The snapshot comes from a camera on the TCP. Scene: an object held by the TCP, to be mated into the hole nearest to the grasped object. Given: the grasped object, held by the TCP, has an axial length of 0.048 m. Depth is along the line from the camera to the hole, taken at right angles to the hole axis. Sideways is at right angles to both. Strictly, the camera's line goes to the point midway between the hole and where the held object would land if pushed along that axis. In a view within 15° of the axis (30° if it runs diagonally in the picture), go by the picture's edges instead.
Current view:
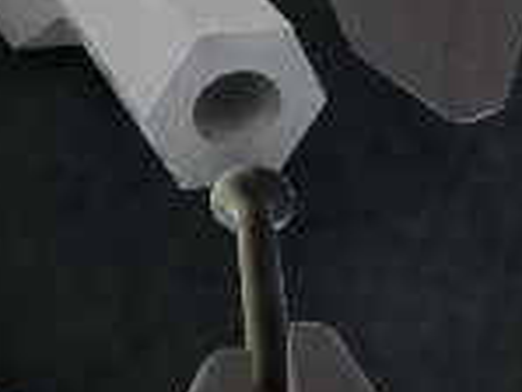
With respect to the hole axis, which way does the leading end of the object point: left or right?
right
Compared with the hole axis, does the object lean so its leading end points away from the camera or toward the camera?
away
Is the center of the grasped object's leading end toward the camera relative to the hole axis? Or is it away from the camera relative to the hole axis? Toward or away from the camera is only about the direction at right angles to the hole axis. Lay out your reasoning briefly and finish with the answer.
Leading end at (252, 195), hole at (237, 109)
Gap along the axis ≈ 2.8 mm
Pushed straight in, it lands at (241, 180)
Its miss has a component of 58.5 px away from the camera
Scale that way ≈ 8.3 px/mm
Offset = 58.5 / 8.3 = 7.0 mm
So: away
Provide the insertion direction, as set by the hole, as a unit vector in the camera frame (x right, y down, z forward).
[-0.37, -0.34, 0.86]
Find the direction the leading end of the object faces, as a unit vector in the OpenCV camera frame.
[0.00, -0.34, 0.94]
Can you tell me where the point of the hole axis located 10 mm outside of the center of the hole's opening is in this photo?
(279, 158)
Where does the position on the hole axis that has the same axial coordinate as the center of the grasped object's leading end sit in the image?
(248, 122)
